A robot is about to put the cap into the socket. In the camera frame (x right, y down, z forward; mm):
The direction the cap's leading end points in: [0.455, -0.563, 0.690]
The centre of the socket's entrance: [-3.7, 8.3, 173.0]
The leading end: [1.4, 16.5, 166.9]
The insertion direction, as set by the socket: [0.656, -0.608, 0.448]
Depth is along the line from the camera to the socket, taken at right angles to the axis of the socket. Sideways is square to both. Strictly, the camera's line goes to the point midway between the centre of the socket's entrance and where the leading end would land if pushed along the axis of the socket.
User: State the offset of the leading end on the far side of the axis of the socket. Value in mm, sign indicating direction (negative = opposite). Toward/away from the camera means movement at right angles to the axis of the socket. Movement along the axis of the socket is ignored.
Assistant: -4.1
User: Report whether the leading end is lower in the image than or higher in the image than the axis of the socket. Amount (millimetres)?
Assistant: lower, 9.8 mm
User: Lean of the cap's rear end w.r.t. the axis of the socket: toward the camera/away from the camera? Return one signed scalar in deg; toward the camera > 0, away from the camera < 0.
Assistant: 17
